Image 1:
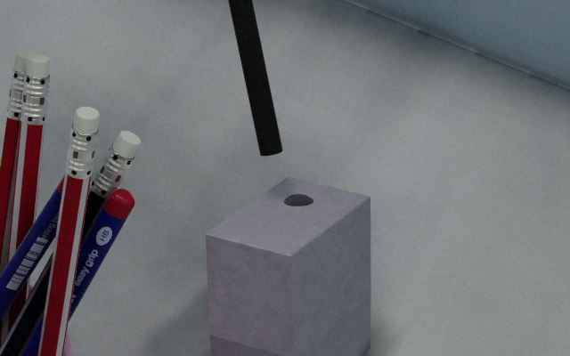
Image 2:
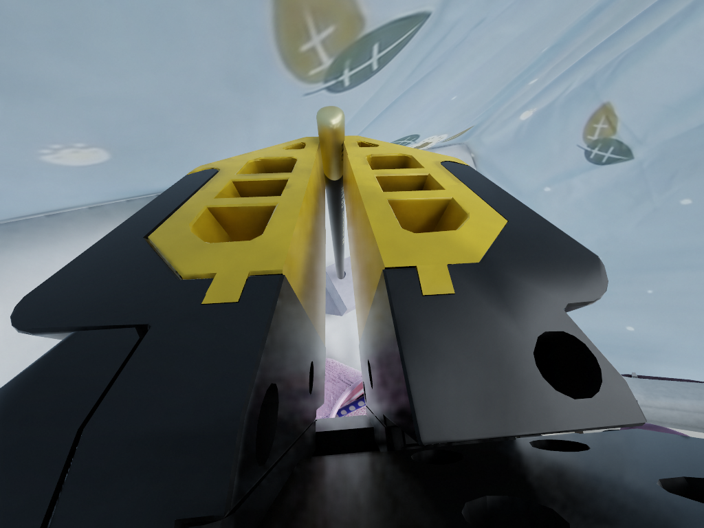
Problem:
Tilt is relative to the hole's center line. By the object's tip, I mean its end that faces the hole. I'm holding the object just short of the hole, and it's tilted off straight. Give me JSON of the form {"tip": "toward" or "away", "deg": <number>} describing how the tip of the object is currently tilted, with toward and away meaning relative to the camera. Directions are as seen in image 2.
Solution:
{"tip": "away", "deg": 9.1}
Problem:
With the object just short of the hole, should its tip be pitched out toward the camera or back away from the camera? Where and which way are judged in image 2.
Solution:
Out toward the camera
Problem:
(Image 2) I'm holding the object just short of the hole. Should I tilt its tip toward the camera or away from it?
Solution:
Toward the camera.
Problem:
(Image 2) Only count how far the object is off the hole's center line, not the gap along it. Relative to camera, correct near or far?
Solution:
Far
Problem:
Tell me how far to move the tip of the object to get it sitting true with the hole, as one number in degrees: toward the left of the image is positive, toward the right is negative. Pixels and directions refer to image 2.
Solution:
5.7°
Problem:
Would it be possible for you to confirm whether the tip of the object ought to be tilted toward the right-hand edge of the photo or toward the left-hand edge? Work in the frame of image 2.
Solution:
It ought to be tilted toward the left-hand edge.
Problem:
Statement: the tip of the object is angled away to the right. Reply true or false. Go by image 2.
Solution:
true
